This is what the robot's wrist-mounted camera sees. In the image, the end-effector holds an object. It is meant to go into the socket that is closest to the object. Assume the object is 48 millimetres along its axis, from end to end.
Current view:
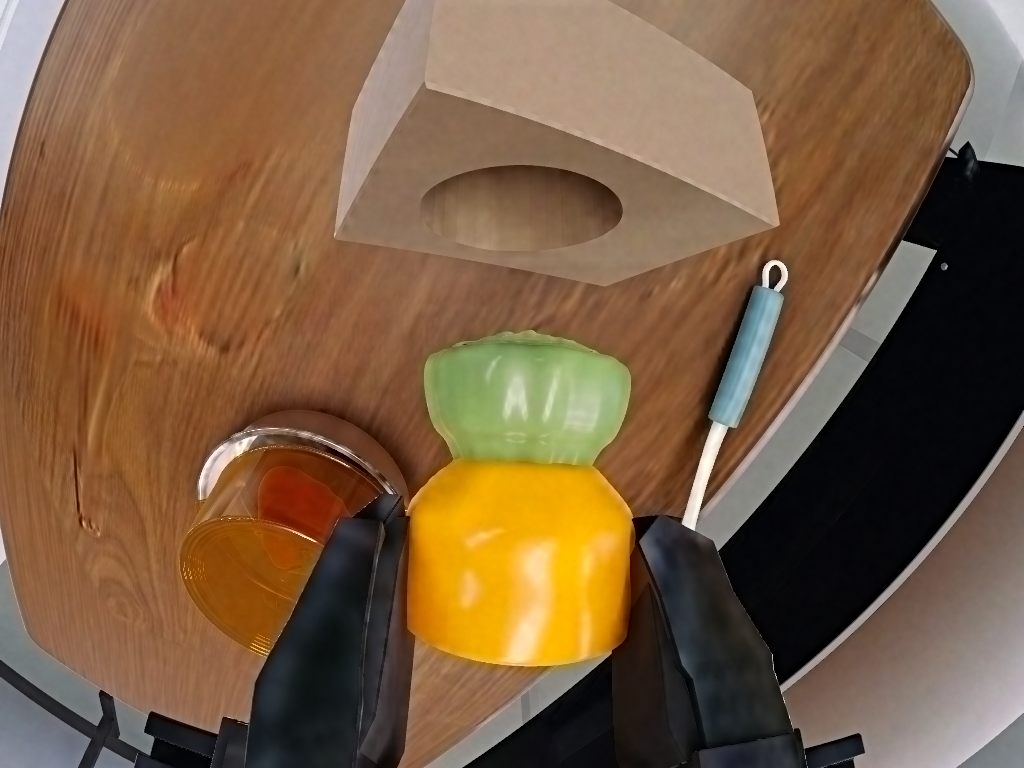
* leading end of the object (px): x=534, y=337
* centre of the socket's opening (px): x=520, y=216
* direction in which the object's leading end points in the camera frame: [0.07, -0.99, 0.11]
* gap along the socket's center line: 25 mm
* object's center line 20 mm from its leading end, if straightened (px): x=533, y=461
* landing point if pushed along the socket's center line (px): x=533, y=200
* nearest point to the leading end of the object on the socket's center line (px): x=520, y=345

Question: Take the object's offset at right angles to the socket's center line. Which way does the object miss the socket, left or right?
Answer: right

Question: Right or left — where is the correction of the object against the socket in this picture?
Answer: Left

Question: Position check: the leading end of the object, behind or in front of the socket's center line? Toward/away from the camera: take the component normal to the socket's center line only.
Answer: in front

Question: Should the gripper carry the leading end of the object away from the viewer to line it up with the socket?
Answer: yes

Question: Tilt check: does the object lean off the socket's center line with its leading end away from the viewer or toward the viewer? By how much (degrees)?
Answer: 1 degree away

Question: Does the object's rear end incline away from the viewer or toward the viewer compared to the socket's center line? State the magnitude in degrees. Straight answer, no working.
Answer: 1 degree toward
